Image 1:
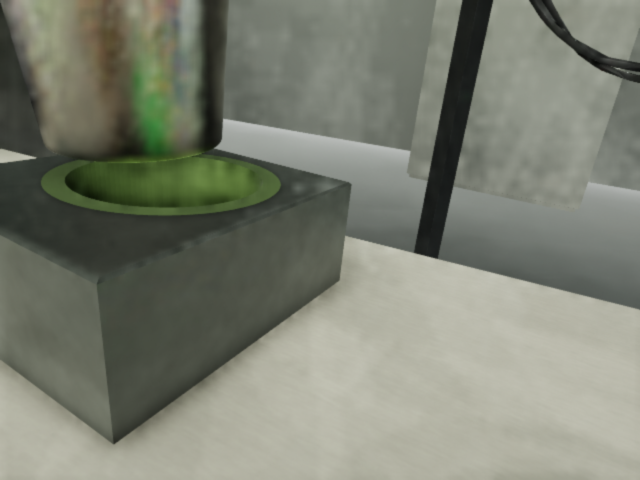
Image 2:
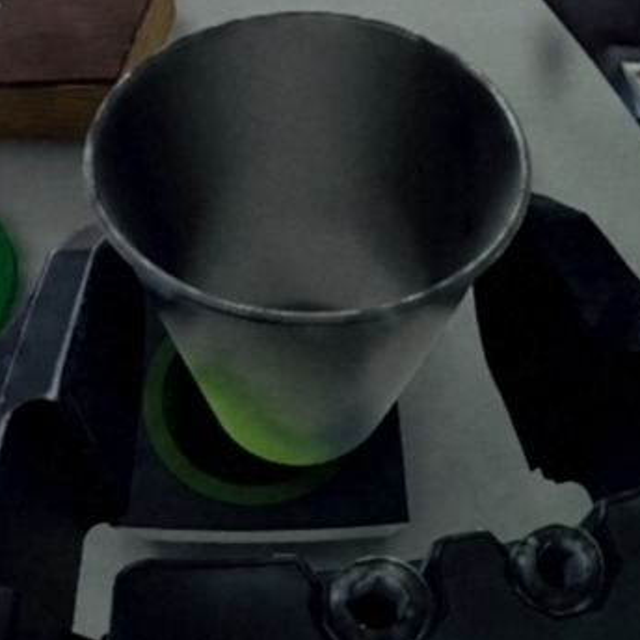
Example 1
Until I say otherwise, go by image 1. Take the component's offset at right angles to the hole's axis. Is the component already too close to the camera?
No
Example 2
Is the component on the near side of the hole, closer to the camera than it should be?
No
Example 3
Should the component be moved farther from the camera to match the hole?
No
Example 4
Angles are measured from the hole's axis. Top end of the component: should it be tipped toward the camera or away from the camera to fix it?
away
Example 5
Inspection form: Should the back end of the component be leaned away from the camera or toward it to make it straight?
The back end should be leaned 2° away from the camera.
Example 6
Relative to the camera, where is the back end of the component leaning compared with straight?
Toward the camera
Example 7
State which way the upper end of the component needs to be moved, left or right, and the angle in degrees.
Right, 3 degrees
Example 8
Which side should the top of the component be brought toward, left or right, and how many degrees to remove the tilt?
Right, 3°
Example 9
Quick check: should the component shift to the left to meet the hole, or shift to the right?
It should shift to the right.
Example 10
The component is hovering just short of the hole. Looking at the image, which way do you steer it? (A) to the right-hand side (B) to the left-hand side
A
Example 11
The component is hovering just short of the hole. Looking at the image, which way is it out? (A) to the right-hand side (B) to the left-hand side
B
